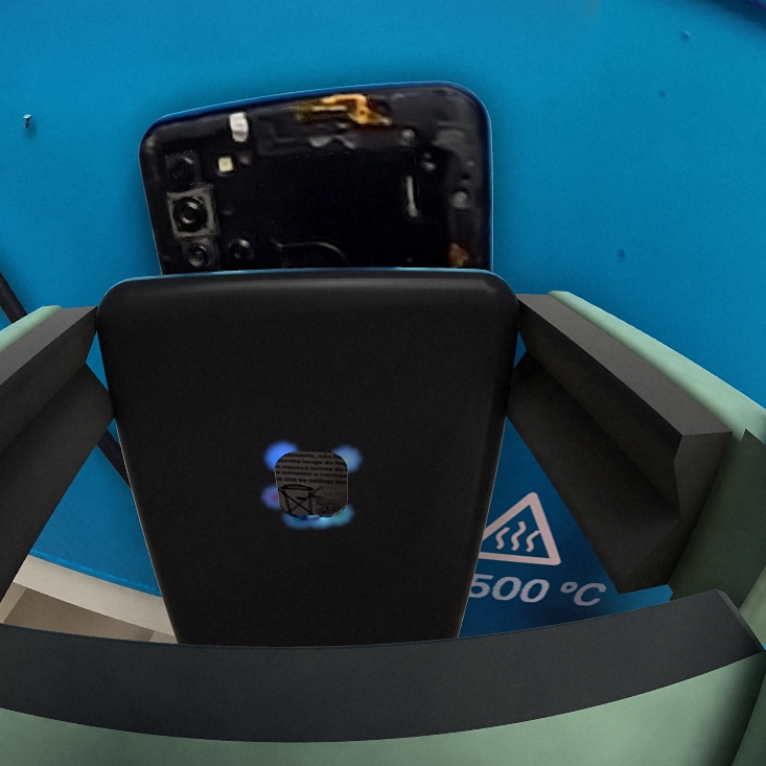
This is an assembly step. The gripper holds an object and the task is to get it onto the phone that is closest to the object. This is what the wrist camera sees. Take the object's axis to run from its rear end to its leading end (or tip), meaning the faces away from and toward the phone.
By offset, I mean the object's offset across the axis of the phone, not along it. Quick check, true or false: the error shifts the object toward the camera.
False
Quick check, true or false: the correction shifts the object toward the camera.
True
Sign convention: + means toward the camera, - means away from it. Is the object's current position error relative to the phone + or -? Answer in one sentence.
The error is -.
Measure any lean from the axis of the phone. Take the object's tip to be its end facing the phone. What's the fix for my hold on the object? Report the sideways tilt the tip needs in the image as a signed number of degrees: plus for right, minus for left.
10°
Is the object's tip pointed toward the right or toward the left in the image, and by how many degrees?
Toward the left, 10°
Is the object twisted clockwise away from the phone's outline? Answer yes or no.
Yes
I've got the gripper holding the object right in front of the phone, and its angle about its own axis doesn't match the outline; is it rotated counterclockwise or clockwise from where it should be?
It's rotated 4° clockwise from where it should be.
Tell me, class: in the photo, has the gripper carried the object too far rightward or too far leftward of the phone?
It has carried it too far rightward.
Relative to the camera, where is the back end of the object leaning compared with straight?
Toward the camera
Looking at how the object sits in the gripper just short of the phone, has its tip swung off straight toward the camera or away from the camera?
Its tip has swung 9° away from the camera.
